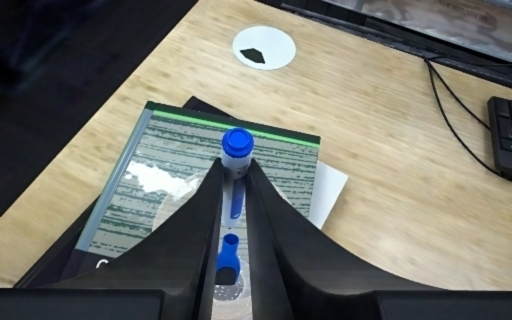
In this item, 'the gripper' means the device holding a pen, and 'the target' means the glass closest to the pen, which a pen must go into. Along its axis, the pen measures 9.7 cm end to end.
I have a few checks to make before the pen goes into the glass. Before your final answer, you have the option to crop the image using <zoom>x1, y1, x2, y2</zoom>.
<zoom>130, 90, 360, 320</zoom>
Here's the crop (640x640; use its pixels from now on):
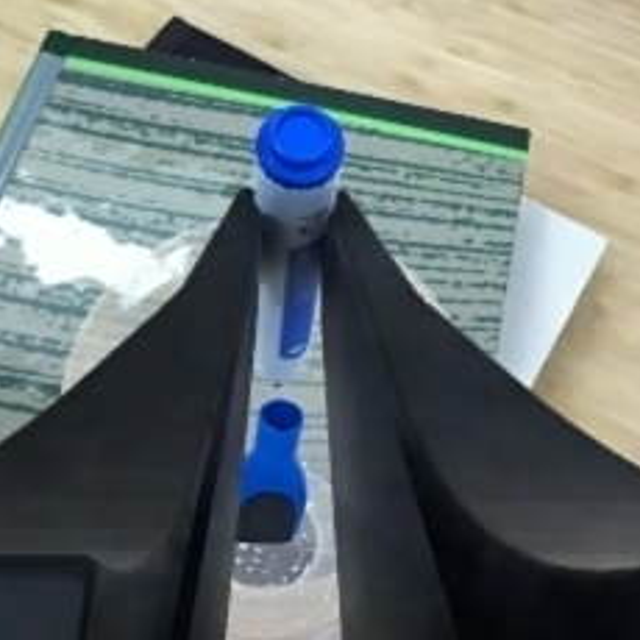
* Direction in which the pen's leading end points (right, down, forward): [-0.09, 0.44, 0.89]
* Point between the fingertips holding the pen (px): (288, 208)
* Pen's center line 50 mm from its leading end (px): (286, 285)
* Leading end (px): (277, 381)
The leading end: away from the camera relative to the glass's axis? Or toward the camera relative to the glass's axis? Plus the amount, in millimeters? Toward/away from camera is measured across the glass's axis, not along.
Toward, 0.7 mm
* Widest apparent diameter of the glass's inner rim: 385 px
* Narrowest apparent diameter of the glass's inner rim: 360 px
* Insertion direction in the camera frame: [-0.07, 0.54, 0.84]
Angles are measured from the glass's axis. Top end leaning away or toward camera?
toward
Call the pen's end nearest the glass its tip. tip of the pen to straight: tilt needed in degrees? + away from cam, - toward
-6°
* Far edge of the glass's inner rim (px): (271, 222)
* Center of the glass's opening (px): (268, 387)
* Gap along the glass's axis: 4.6 mm
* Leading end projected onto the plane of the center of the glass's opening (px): (277, 391)
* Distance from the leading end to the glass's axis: 1.9 mm
